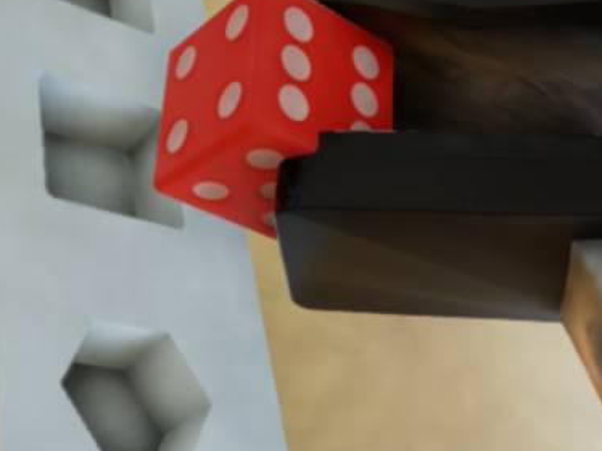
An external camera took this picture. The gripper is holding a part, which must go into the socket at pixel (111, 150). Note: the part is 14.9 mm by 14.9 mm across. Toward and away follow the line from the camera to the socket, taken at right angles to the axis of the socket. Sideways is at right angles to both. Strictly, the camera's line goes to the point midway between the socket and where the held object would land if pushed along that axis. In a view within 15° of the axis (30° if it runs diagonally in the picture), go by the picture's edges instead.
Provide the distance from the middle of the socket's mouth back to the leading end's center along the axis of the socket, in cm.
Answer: 1.63 cm
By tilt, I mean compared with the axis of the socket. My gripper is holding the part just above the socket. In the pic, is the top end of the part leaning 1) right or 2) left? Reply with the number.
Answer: 1
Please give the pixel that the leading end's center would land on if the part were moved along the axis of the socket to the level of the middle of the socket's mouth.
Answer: (135, 237)
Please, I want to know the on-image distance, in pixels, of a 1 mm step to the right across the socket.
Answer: 9.4
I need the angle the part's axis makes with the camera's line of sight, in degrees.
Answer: 44°
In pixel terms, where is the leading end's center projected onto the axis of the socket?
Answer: (194, 56)
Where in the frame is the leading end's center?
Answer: (224, 149)
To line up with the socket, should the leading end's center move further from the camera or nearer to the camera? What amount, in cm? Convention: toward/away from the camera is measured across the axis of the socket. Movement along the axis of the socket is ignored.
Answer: Further, 0.75 cm
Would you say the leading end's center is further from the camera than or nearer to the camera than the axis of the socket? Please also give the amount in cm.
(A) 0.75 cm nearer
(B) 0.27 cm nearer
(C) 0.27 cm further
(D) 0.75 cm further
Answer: A
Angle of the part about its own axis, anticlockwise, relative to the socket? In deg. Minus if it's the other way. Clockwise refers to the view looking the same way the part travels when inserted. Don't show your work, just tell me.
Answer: -7
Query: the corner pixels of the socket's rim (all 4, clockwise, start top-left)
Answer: (36, 68), (167, 112), (185, 231), (46, 195)
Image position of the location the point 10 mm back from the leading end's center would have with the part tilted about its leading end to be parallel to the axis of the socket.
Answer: (290, 83)
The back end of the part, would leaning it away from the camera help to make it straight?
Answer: Yes
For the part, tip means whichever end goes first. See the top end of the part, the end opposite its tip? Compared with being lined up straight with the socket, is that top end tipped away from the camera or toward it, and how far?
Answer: Toward the camera, 10 degrees.
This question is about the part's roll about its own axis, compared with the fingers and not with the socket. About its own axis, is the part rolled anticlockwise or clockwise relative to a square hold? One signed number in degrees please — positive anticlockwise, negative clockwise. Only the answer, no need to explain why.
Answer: +1
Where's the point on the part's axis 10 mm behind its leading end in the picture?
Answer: (293, 105)
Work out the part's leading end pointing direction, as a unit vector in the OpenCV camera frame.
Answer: [-0.61, 0.26, 0.75]
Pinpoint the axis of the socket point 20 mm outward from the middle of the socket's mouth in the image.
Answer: (216, 31)
